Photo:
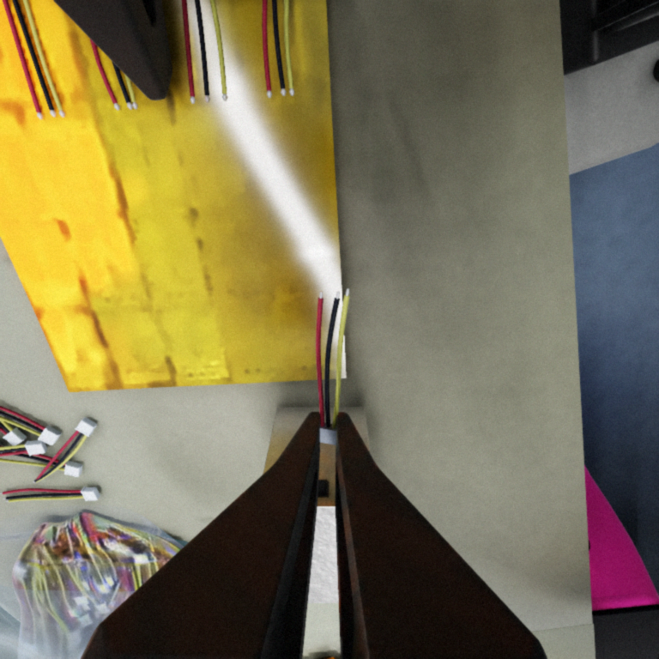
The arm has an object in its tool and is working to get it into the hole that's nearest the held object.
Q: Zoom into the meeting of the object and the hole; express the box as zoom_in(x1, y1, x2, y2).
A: zoom_in(190, 310, 380, 500)
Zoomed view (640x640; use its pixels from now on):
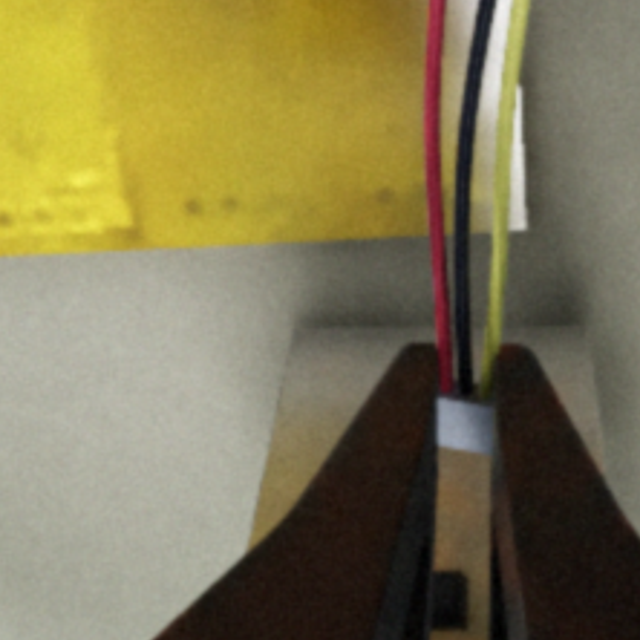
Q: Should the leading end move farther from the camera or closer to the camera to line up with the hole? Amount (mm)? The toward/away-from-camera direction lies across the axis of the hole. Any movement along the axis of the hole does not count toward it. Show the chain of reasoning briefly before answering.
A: Leading end at (465, 441), hole at (406, 599)
Gap along the axis ≈ 19.9 mm
Pushed straight in, it lands at (466, 595)
Its miss has a component of 0.8 px farther from the camera
Scale that way ≈ 8.2 px/mm
Offset = 0.8 / 8.2 = 0.1 mm
Answer: 0.1 mm closer
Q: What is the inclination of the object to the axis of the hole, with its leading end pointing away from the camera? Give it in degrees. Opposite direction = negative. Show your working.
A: Leading end at (465, 441)
30 mm back along its center line: (469, 176)
If it were straight, that would be at (462, 160)
The difference has a component of 15.0 px closer to the camera
At about 6.15 px/mm, that's 15.0 / 6.15 = 2.4 mm
Its tail end leans asin(2.4 / 30) = 5° that way, so its leading end points farther from the camera
Answer: 5
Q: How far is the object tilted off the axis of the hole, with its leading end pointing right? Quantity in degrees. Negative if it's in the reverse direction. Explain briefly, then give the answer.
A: Leading end at (465, 441)
30 mm back along its center line: (469, 176)
If it were straight, that would be at (462, 160)
The difference has a component of 5.0 px right
At about 12.24 px/mm, that's 5.0 / 12.24 = 0.4 mm
Its tail end leans asin(0.4 / 30) = 1° that way, so its leading end points left
Answer: -1
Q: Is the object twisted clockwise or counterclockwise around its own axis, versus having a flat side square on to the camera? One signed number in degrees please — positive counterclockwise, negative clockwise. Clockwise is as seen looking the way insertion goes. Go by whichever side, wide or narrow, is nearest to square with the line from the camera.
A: -13
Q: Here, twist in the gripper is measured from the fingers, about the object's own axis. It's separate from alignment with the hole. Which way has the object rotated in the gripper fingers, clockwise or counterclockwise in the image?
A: Clockwise
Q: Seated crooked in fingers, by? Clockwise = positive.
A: +12°
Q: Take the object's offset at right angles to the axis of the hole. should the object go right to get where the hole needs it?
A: no
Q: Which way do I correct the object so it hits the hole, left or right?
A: left
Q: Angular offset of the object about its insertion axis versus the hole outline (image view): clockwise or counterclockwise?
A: clockwise
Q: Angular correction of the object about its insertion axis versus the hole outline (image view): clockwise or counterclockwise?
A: counterclockwise
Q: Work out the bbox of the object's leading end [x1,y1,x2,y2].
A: [429, 424, 501, 459]
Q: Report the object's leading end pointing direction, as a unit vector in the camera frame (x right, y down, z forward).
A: [-0.01, 0.87, 0.50]
